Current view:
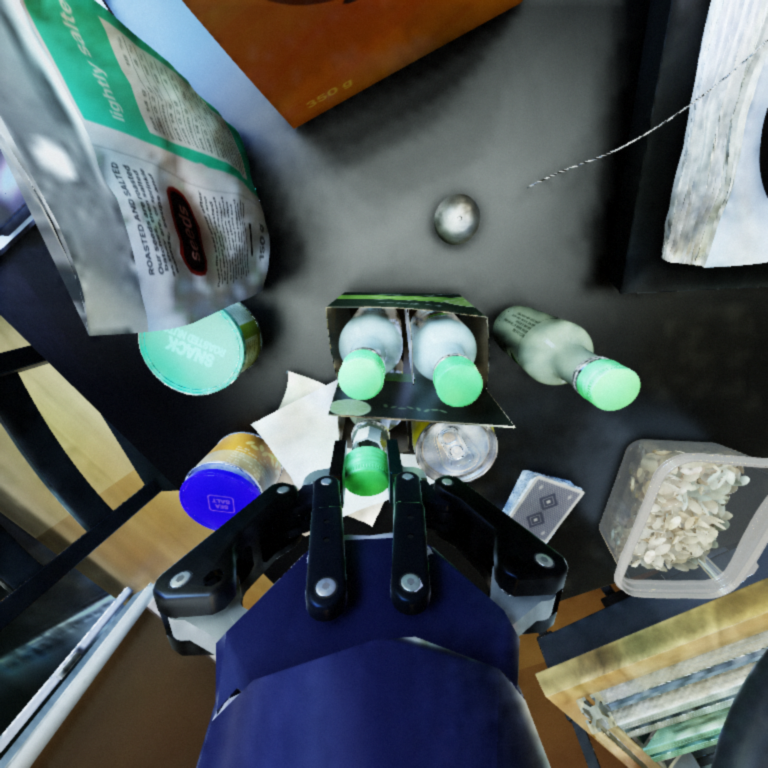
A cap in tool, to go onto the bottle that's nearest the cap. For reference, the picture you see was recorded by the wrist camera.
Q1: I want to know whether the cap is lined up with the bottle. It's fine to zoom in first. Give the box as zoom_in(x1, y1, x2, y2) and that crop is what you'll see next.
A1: zoom_in(300, 410, 400, 510)
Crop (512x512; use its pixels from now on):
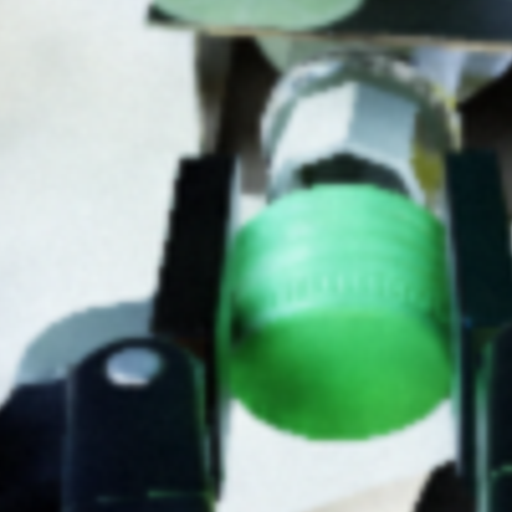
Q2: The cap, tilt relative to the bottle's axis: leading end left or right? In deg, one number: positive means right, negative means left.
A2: -8
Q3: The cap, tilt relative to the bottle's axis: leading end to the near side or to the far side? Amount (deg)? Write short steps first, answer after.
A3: If it were straight, the cap would be seen about 35° from end-on
It's seen about 51° from end-on
Its tail end leans 51 - 35 = 16° to the far side, so its leading end points to the near side
Final answer: Near side, 16°
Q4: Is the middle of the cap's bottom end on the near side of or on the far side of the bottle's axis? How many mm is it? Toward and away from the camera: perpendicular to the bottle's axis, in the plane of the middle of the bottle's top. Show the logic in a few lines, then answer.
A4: Leading end at [342, 251], bottle at [347, 214]
Gap along the axis ≈ 7.6 mm
Pushed straight on, it lands at [348, 214]
Its miss has a component of 0.3 px to the near side
Scale that way ≈ 7.19 px/mm
Offset = 0.3 / 7.19 = 0.0 mm
Final answer: 0.0 mm
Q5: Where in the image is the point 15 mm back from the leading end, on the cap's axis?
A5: [343, 363]
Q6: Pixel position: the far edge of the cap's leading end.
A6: [326, 320]
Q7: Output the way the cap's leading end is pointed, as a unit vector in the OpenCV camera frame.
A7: [-0.05, -0.61, 0.79]
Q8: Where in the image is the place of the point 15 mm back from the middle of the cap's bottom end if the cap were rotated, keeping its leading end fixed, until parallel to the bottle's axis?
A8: [328, 334]
